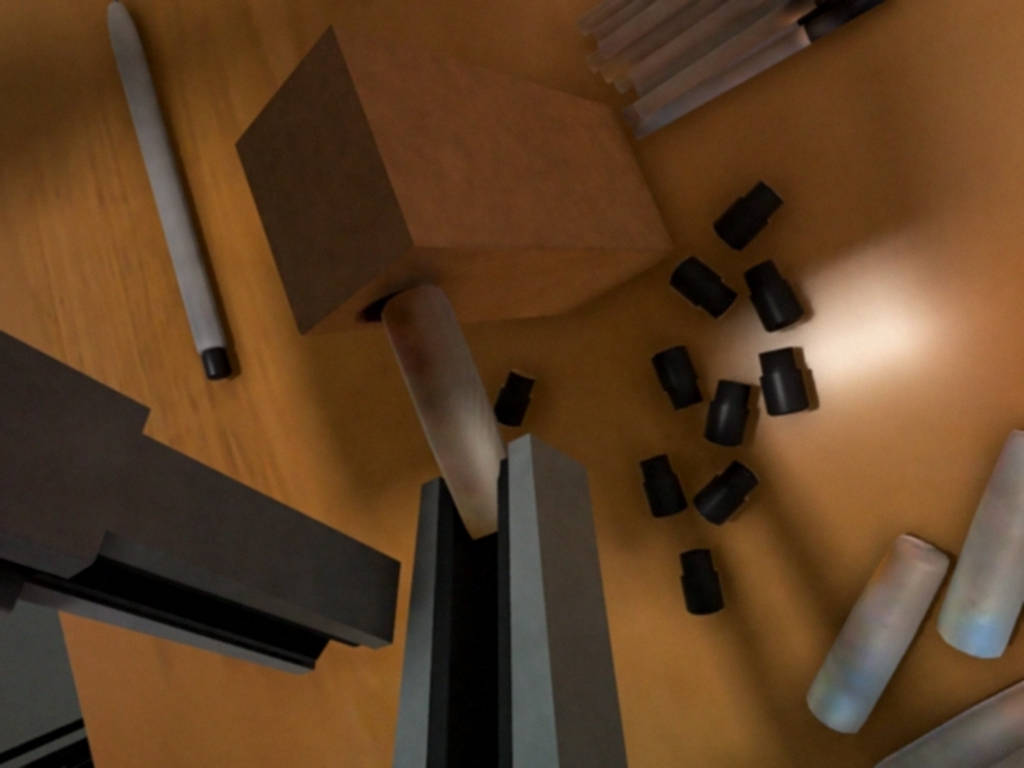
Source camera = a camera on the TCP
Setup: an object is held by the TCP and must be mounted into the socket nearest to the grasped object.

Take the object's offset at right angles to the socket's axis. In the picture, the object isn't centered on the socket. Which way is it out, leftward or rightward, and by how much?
Rightward, 3 mm
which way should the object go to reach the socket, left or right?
left
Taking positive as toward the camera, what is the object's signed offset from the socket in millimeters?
+5 mm
